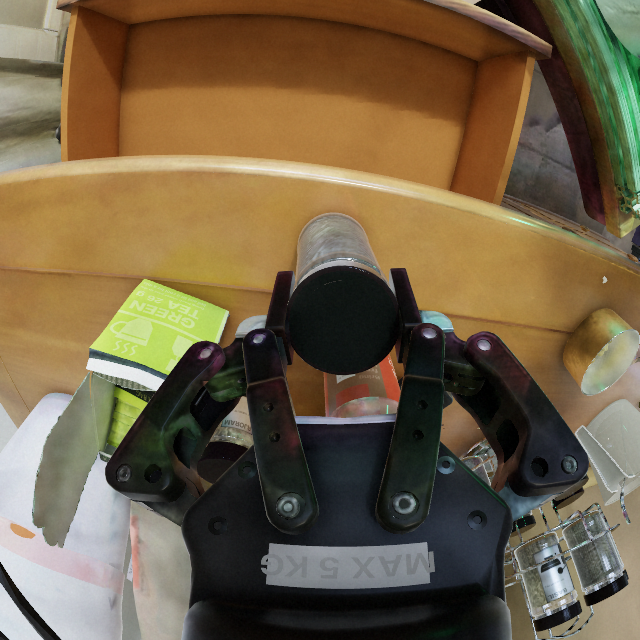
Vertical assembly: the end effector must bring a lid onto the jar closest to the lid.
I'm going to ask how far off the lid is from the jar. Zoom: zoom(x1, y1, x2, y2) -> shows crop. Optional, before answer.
zoom(240, 170, 440, 370)
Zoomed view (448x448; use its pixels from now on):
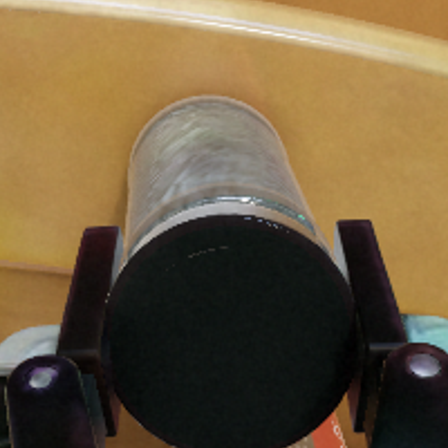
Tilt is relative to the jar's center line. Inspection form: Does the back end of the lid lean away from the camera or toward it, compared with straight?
The back end leans 16° toward the camera.
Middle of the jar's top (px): [230, 303]
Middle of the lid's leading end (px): [230, 322]
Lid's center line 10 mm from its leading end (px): [230, 340]
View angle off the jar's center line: 32°
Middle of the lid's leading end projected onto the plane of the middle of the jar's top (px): [227, 303]
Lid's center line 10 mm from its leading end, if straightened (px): [235, 353]
